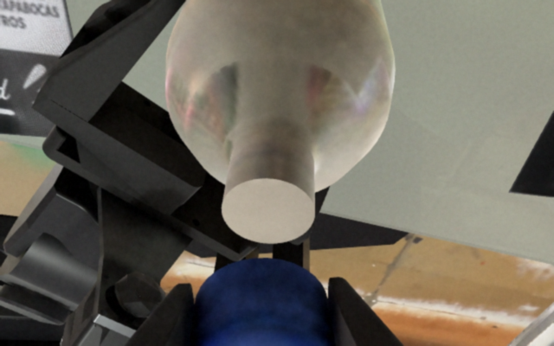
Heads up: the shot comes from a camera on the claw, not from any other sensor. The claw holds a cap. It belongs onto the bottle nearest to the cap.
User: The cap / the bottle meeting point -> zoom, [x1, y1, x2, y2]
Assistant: [120, 26, 440, 346]
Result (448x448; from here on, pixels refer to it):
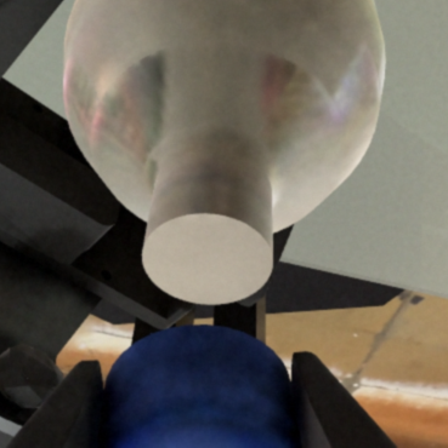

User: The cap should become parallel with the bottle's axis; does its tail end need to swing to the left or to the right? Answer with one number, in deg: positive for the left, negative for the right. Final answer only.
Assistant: 4

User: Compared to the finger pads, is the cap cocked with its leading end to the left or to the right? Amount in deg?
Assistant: 0 deg

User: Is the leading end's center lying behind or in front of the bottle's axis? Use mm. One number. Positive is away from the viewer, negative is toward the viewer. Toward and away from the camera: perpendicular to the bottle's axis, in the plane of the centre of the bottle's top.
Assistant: -1.7

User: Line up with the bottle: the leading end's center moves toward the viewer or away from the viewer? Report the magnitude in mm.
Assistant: Away, 1.7 mm

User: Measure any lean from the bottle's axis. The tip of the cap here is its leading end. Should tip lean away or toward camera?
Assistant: toward
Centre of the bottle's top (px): [207, 262]
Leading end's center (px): [198, 395]
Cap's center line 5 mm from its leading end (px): [198, 421]
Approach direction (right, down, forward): [0.05, -0.67, 0.74]
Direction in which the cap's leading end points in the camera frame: [-0.04, -0.51, 0.86]
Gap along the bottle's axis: 29.6 mm
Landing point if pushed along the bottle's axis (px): [210, 255]
